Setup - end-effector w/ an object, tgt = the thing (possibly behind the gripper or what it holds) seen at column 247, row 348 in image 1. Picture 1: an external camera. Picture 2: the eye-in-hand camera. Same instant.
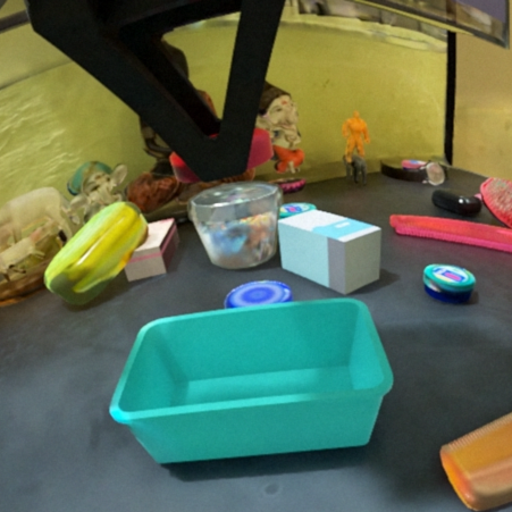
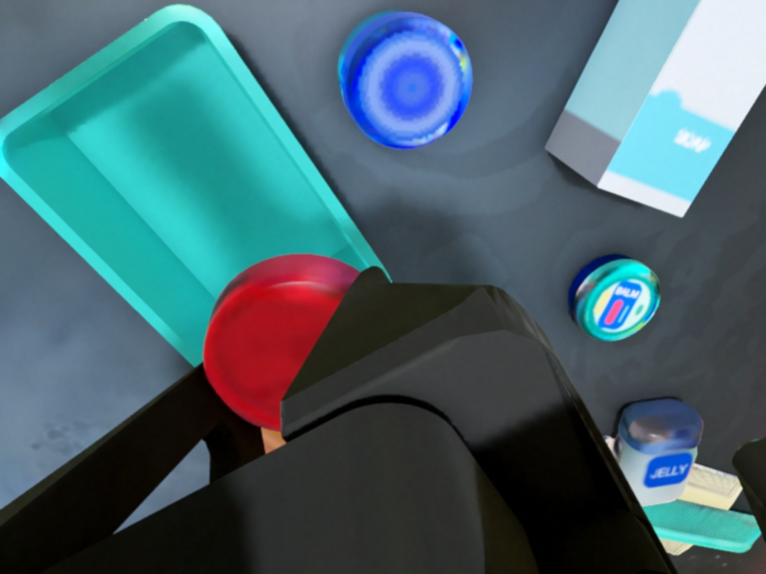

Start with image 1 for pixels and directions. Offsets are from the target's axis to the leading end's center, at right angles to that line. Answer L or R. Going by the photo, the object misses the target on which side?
R
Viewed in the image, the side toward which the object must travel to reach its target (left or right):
Left
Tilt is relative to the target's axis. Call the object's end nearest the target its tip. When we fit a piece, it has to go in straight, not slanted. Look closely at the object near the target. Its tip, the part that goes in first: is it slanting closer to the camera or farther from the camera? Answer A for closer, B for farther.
B
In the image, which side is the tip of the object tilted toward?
Right
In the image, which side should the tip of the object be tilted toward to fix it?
Left
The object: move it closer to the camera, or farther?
Closer
